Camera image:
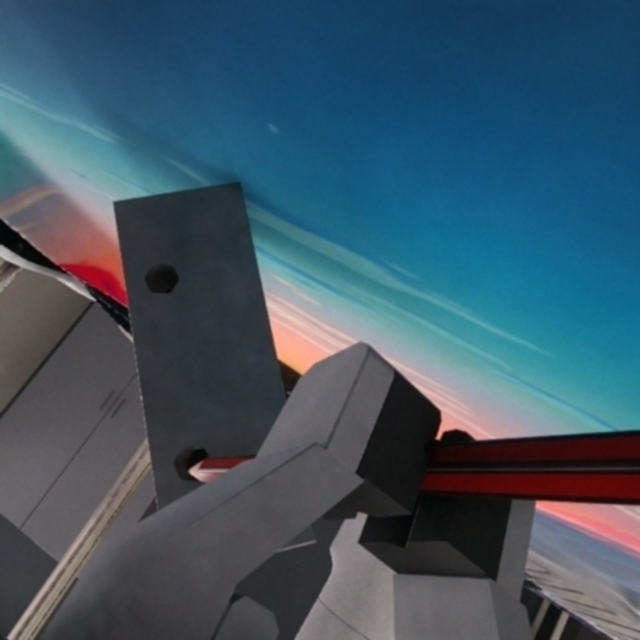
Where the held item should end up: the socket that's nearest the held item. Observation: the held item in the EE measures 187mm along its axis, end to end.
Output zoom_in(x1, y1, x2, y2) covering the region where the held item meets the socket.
zoom_in(100, 400, 240, 540)
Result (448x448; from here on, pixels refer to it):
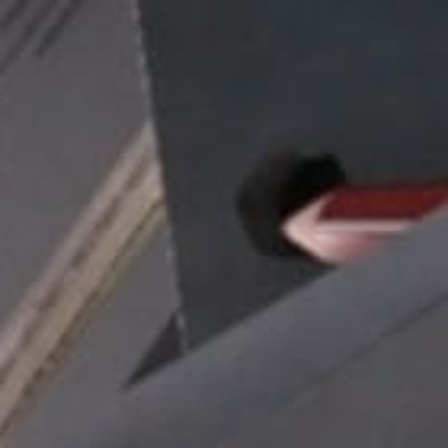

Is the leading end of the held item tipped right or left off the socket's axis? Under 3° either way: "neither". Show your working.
Leading end at [283, 227]
20 mm back along its center line: [359, 226]
If it were straight, that would be at [248, 227]
The difference has a component of 107.9 px right
At about 12.49 px/mm, that's 107.9 / 12.49 = 8.6 mm
Its back end leans asin(8.6 / 20) = 25° that way, so its leading end points left
Answer: Left

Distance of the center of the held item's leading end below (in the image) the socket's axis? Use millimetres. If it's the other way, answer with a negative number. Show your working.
Leading end at [283, 227], socket at [295, 202]
Gap along the axis ≈ 8.4 mm
Pushed straight in, it lands at [296, 227]
Its miss has a component of 24.7 px toward the bottom of the picture
Scale that way ≈ 10.76 px/mm
Offset = 24.7 / 10.76 = 2.3 mm
Answer: +2.3

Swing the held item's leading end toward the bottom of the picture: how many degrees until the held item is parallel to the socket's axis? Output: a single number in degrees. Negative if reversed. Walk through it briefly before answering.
Leading end at [283, 227]
20 mm back along its center line: [359, 226]
If it were straight, that would be at [248, 227]
The difference has a component of 0.8 px toward the top of the picture
At about 12.79 px/mm, that's 0.8 / 12.79 = 0.1 mm
Its back end leans asin(0.1 / 20) = 0° that way
Answer: 0

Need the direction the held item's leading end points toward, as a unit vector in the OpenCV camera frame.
[-0.51, 0.23, 0.83]

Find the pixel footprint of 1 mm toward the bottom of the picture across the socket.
10.7

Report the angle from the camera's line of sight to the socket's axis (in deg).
8
